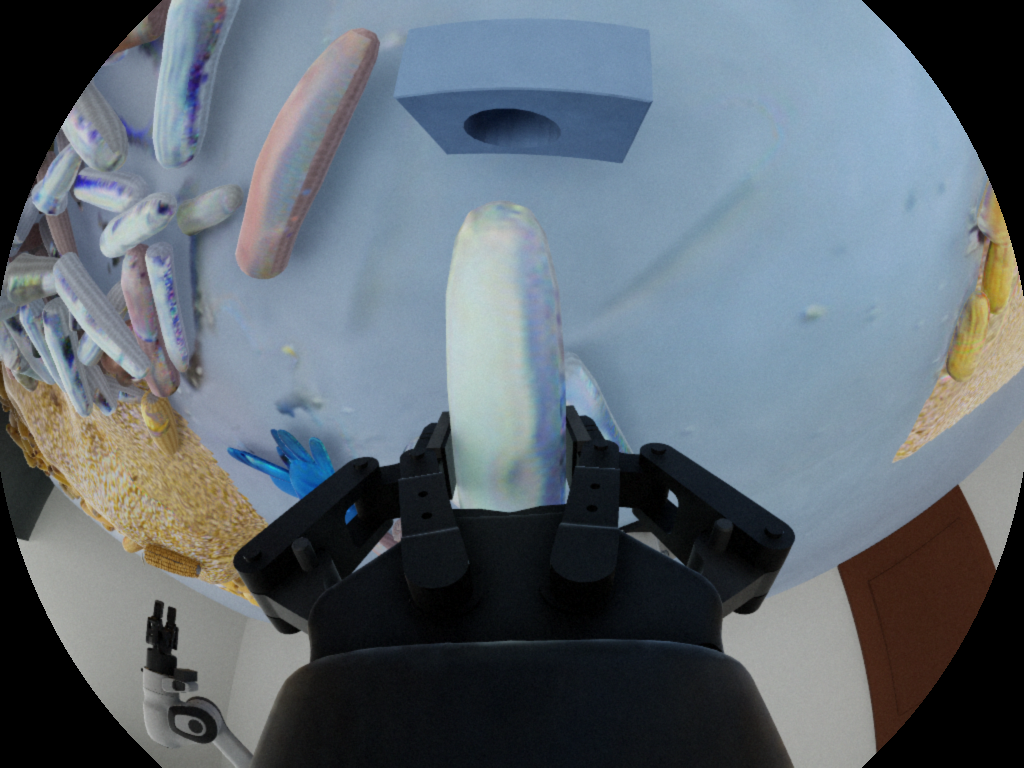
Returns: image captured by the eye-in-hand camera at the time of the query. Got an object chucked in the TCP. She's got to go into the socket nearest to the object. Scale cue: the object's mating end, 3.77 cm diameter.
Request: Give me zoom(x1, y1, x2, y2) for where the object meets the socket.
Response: zoom(250, 0, 870, 620)
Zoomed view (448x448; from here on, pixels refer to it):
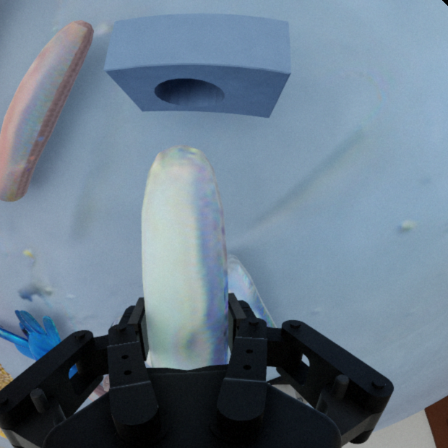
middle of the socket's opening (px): x=189, y=94
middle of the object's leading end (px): x=180, y=148
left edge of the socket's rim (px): x=154, y=92
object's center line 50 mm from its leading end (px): x=184, y=240
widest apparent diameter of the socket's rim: 70 px
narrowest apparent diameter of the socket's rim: 28 px
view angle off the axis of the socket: 65°
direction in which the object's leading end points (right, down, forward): [-0.05, -0.99, -0.16]
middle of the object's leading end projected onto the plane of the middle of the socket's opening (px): x=185, y=93
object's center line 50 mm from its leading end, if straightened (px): x=172, y=239

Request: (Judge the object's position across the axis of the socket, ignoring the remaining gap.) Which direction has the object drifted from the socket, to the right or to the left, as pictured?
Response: It has drifted to the left.

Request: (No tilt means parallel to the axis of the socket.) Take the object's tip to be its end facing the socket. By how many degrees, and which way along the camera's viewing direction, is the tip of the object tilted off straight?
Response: 6° away from the camera

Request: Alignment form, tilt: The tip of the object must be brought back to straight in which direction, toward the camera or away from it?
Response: The tip must be brought back 6° toward the camera.

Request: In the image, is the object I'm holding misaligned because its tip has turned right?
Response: No

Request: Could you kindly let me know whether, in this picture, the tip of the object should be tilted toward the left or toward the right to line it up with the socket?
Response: The tip should be tilted toward the right.
